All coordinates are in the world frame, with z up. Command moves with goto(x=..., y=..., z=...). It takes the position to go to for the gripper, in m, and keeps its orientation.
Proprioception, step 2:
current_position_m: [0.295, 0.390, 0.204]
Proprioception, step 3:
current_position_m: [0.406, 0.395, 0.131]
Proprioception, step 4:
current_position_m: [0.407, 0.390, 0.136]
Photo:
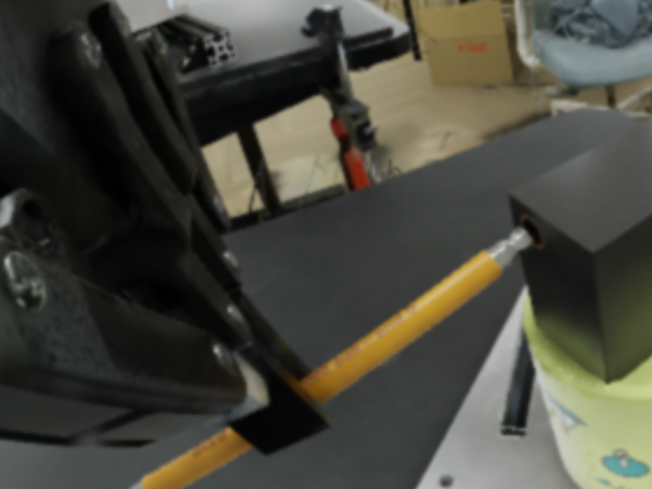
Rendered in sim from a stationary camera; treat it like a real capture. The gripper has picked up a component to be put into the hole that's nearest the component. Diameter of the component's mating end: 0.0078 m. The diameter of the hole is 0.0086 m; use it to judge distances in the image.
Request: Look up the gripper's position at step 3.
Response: [0.406, 0.395, 0.131]
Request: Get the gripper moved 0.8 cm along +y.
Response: goto(x=0.407, y=0.398, z=0.136)
